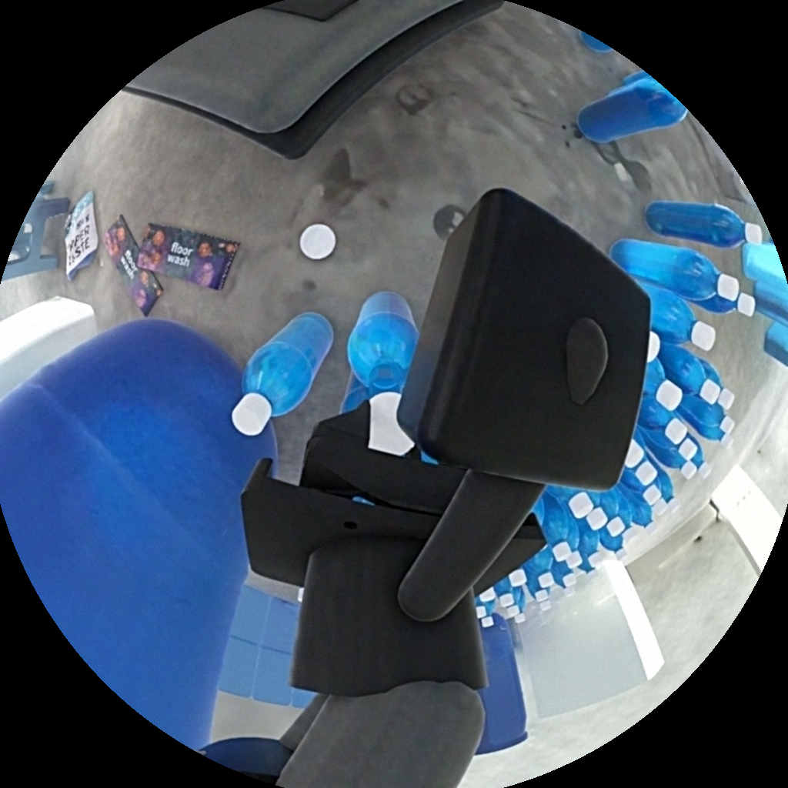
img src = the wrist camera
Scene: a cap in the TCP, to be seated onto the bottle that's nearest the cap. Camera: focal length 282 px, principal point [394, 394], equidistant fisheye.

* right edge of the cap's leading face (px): [414, 414]
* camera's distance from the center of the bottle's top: 21.2 cm
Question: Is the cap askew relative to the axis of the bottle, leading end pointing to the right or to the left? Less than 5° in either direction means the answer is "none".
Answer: none
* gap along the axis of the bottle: 40.6 mm
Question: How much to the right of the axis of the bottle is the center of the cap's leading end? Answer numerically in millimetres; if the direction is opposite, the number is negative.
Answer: 3.2
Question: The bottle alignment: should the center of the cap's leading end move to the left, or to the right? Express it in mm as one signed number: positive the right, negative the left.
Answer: -3.2
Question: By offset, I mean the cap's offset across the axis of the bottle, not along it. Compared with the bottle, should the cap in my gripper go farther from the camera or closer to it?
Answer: It should go farther from the camera.
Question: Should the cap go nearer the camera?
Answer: No
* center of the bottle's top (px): [384, 390]
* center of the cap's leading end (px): [389, 413]
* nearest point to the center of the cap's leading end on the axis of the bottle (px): [384, 421]
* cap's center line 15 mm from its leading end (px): [389, 428]
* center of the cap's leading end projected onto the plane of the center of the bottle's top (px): [389, 383]
